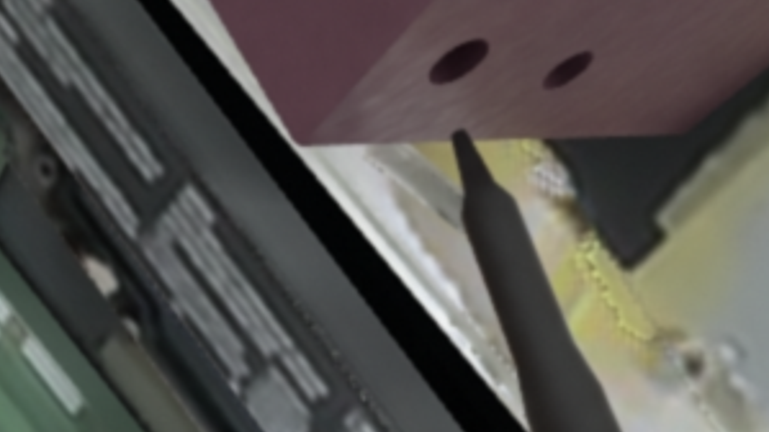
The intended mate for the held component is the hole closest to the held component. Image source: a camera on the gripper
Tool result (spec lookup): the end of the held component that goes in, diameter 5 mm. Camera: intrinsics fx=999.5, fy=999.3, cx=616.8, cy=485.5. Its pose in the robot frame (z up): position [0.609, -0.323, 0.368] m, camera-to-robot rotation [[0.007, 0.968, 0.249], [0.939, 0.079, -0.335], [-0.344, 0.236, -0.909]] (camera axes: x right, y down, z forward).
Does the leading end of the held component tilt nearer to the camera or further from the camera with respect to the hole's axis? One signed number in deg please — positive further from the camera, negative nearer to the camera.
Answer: 9
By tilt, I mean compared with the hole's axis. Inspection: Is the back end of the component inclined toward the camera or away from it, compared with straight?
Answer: The back end is inclined 9° toward the camera.
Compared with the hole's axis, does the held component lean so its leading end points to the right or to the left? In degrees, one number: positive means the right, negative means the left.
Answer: 9
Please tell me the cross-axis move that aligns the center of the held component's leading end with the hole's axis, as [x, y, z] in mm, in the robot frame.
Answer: [-1.5, 2.4, -1.0]
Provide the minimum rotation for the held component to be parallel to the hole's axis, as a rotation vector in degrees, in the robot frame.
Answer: [-6, 10, 5]
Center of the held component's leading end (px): [458, 134]
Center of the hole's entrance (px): [459, 62]
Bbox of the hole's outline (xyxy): [428, 39, 489, 84]
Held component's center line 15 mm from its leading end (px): [523, 298]
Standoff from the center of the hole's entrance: 5 mm
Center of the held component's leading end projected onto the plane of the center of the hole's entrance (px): [427, 82]
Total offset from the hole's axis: 3 mm
